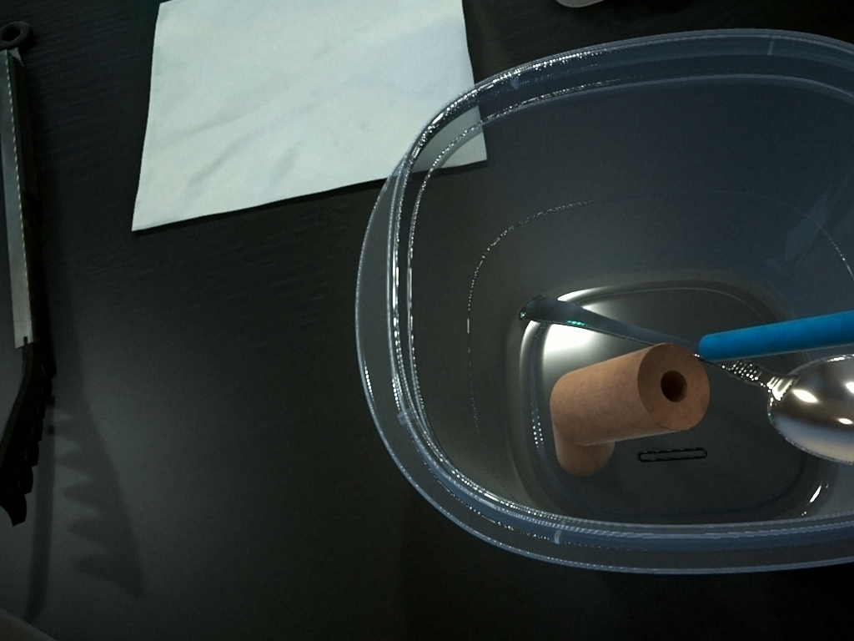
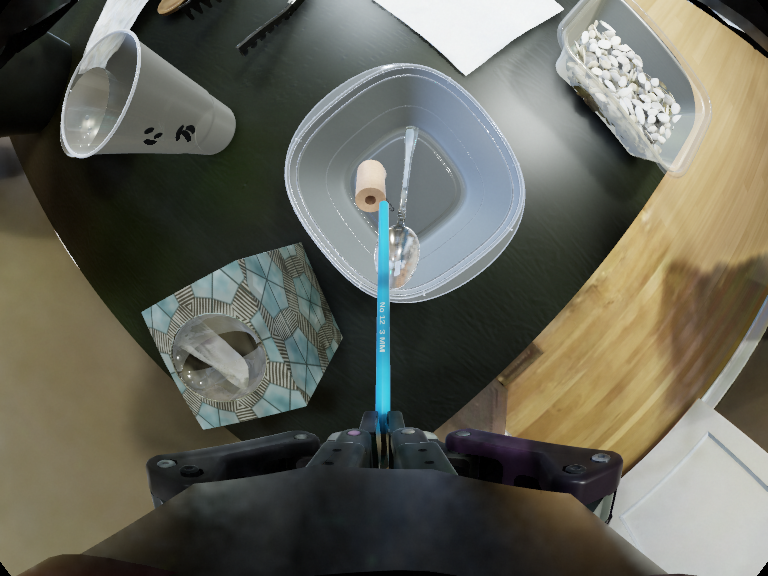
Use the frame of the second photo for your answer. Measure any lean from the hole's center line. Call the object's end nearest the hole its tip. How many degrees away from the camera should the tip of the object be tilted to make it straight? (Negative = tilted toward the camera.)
5°
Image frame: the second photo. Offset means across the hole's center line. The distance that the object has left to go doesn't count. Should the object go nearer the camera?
No
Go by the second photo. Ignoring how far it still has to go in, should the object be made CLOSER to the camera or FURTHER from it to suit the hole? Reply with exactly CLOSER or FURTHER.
FURTHER
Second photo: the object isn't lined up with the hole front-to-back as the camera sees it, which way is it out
forward, toward the camera
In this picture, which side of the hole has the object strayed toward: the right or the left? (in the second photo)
It has strayed toward the right.
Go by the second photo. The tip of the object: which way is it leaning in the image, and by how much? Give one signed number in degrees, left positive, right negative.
-2°
